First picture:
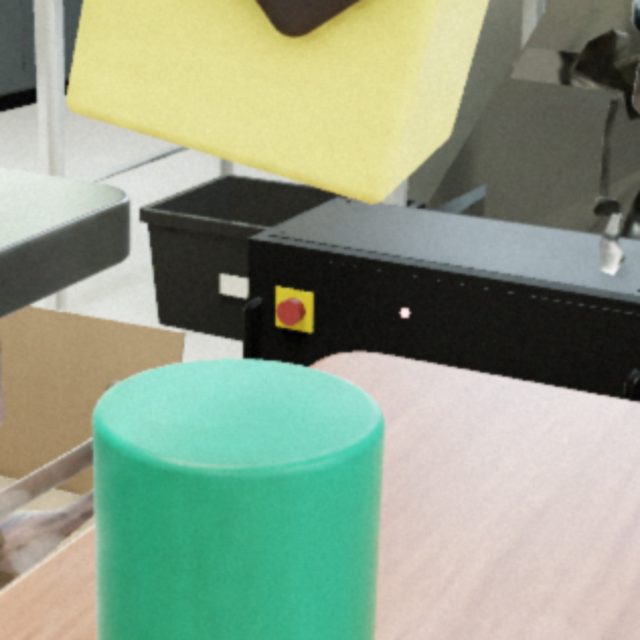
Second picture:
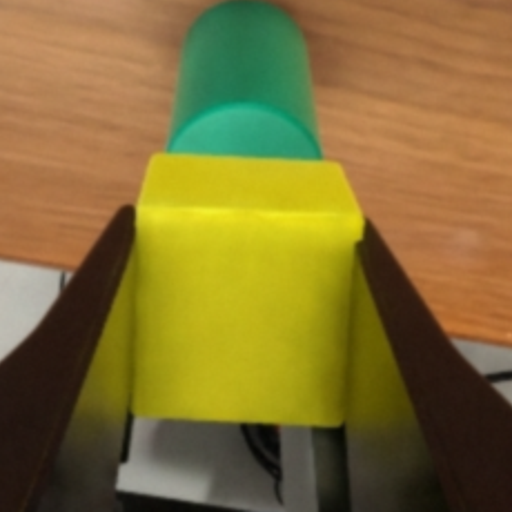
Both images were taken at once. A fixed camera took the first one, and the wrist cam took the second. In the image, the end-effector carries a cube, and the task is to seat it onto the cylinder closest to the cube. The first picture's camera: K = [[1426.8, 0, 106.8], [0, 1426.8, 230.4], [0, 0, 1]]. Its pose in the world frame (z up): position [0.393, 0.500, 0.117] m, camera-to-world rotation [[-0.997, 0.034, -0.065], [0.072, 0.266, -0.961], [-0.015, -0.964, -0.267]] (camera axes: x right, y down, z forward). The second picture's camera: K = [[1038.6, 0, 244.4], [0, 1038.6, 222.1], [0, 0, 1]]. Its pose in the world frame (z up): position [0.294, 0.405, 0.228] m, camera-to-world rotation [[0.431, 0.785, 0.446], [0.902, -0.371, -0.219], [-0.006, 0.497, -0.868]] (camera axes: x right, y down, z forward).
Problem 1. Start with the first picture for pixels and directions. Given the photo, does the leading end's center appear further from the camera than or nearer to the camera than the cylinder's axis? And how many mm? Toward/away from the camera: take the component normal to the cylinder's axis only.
nearer, 0.4 mm

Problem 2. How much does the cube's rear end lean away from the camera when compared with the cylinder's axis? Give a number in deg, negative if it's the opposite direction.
-4

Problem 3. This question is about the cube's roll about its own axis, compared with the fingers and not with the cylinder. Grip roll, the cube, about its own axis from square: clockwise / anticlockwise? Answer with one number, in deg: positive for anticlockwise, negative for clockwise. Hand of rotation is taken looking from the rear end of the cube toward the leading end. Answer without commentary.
-1

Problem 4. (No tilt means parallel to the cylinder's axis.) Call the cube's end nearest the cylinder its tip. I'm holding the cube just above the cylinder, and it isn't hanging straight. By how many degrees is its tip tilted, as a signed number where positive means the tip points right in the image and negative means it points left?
-11°

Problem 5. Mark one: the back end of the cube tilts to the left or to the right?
right

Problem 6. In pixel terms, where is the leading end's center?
x=265, y=129

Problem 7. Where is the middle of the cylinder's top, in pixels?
x=237, y=406

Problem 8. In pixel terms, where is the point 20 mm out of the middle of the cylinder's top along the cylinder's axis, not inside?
x=239, y=215

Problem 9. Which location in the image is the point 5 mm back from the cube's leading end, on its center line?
x=277, y=78

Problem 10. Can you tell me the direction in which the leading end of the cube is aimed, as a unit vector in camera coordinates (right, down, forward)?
[-0.18, 0.92, 0.34]

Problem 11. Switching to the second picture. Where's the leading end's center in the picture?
x=240, y=249

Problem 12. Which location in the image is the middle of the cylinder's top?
x=243, y=178

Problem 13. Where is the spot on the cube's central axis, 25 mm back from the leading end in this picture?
x=240, y=311

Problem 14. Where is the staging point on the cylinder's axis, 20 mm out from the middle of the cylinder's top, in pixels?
x=242, y=234

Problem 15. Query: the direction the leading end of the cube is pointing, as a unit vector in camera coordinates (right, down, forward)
[0.00, -0.30, 0.95]

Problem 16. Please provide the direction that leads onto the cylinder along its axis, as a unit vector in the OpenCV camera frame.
[0.01, -0.50, 0.87]

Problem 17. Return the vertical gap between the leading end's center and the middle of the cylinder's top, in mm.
28.7 mm

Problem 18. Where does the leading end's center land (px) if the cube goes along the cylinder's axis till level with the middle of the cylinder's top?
x=242, y=166

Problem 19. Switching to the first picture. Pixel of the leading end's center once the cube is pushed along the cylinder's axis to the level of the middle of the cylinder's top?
x=261, y=408

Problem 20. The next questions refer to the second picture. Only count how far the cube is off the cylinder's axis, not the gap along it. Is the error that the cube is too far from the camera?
No

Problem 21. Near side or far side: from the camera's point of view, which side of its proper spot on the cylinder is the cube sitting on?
Near side

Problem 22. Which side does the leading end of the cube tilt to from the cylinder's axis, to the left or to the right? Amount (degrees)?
0°

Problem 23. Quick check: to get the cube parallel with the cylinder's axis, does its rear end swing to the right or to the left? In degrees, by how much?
0°
